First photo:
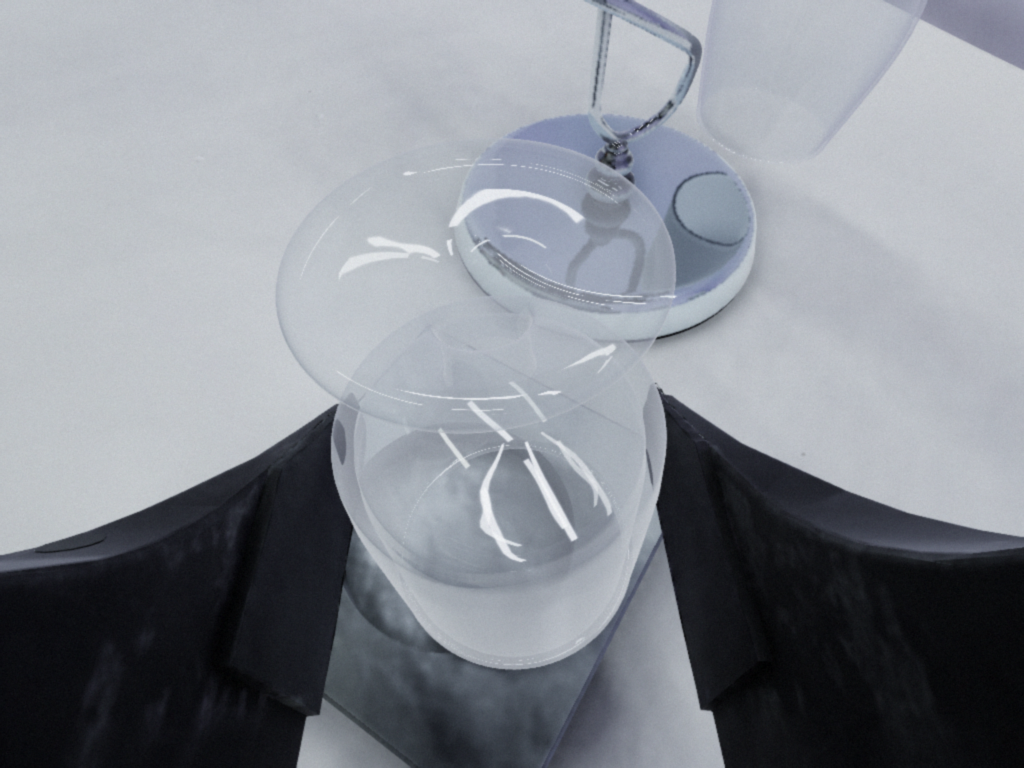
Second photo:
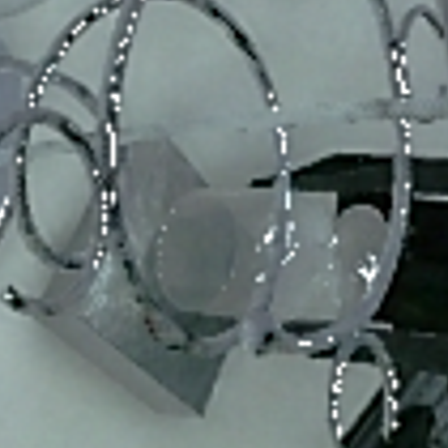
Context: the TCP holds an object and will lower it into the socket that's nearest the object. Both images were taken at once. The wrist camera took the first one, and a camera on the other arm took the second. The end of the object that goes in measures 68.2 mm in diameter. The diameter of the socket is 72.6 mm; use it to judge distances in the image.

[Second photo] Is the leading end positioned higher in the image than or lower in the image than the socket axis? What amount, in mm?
17.6 mm higher
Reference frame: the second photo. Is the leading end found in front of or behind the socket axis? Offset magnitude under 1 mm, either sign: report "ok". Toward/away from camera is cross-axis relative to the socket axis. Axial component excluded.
behind
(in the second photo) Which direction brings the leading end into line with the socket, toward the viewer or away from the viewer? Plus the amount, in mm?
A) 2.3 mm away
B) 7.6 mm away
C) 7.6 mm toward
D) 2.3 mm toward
C
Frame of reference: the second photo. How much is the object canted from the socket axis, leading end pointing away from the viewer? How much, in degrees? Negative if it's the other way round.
2
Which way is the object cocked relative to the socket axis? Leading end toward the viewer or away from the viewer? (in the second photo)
away
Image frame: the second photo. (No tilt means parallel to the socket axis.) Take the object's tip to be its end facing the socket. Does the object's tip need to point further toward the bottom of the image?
Yes
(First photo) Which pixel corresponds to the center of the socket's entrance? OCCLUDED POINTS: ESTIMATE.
[455, 525]
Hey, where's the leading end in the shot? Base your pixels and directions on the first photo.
[514, 543]
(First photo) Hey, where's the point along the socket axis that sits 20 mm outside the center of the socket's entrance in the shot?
[451, 498]
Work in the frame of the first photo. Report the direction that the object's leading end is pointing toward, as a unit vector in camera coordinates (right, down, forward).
[0.05, 0.58, 0.81]
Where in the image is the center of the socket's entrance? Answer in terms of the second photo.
[183, 283]
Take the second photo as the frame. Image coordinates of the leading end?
[199, 250]
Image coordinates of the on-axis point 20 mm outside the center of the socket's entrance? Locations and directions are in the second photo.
[209, 282]
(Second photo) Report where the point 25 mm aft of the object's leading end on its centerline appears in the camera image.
[231, 252]
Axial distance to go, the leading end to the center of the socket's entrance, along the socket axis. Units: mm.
4.4 mm
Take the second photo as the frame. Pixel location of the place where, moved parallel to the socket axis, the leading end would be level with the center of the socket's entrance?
[193, 250]
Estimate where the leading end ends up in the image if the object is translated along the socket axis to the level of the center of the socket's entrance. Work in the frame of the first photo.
[514, 548]
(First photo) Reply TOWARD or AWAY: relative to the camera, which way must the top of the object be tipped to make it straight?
TOWARD
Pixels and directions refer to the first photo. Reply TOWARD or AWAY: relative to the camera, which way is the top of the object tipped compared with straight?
AWAY
